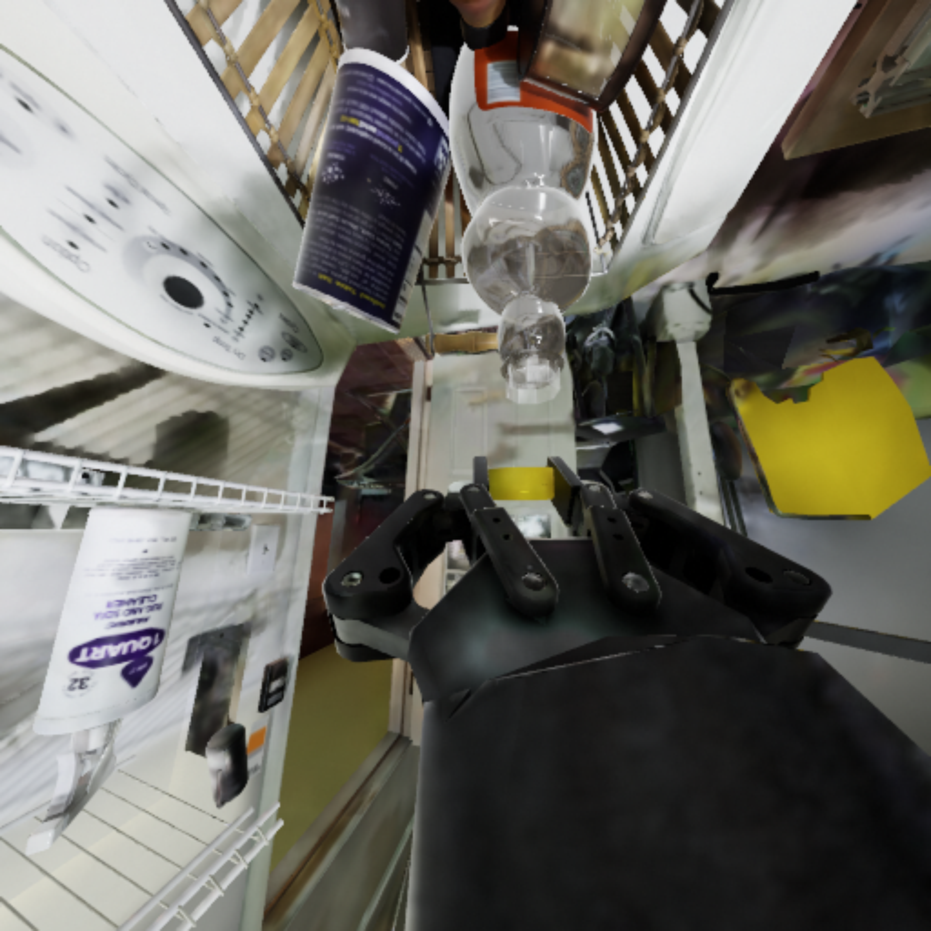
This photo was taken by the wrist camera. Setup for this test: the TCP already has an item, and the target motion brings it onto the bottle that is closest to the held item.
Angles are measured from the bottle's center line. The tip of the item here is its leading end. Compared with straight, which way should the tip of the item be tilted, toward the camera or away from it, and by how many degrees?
Away from the camera, 9°
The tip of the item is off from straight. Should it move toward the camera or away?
away
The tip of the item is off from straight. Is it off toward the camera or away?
toward
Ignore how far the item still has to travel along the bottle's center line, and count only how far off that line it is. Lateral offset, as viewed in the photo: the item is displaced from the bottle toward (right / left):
Left
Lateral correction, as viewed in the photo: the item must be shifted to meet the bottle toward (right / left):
Right
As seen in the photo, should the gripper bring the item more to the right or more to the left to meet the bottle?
It should bring it more to the right.
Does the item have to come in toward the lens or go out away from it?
in
